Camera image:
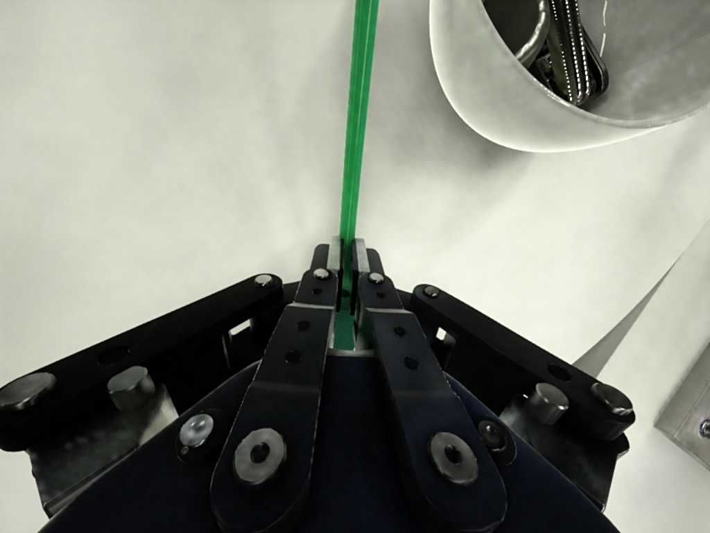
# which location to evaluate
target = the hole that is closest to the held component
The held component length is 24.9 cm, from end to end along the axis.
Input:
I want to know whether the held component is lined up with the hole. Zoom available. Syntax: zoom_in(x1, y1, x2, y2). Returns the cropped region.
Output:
zoom_in(290, 210, 390, 310)
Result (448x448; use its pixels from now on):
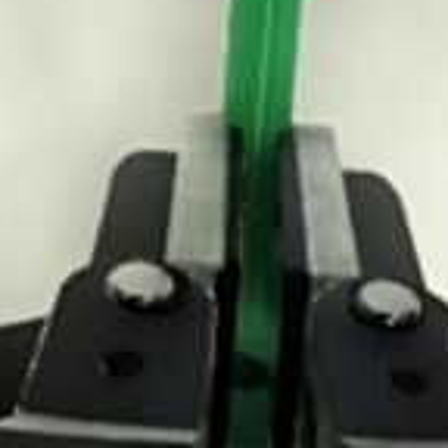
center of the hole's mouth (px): (230, 368)
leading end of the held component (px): (240, 321)
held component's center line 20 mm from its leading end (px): (254, 171)
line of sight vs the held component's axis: 59°
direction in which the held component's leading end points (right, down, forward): [-0.10, 0.89, 0.45]
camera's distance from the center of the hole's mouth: 13.8 cm
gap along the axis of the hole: 6.5 mm
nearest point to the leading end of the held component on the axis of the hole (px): (241, 323)
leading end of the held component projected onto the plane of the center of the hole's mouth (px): (230, 366)
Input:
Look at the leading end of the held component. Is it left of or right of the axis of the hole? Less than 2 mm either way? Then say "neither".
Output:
neither
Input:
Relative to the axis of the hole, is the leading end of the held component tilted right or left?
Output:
right
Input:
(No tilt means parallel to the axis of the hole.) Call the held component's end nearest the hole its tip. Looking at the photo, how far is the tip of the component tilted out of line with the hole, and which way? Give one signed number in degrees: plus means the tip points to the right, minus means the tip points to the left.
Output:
7°
